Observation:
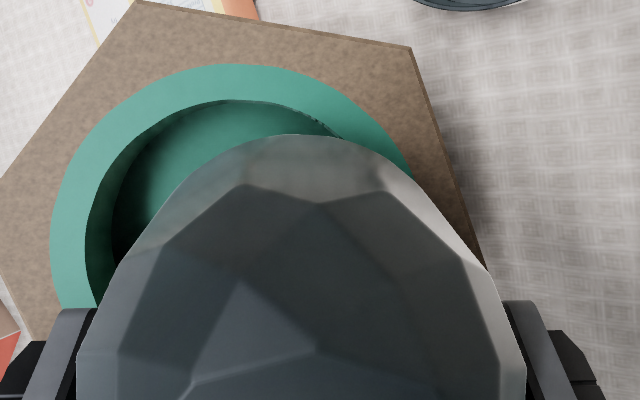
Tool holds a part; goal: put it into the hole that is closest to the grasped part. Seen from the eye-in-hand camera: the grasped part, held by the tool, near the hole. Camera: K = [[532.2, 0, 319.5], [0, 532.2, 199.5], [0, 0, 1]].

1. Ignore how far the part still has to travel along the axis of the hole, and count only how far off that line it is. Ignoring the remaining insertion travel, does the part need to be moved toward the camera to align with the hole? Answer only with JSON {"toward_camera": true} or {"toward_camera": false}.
{"toward_camera": true}
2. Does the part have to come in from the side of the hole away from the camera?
Yes
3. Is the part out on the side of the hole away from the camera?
Yes
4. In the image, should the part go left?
Yes
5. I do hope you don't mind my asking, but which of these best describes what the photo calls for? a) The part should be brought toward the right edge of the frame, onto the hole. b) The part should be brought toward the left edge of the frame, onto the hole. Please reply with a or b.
b
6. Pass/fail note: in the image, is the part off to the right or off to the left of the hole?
Off to the right
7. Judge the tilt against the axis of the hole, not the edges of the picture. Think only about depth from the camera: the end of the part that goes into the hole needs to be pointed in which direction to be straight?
Away from the camera
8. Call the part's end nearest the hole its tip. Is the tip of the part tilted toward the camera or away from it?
toward
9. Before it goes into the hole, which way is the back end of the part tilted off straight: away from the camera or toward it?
The back end is tilted 7.2° away from the camera.
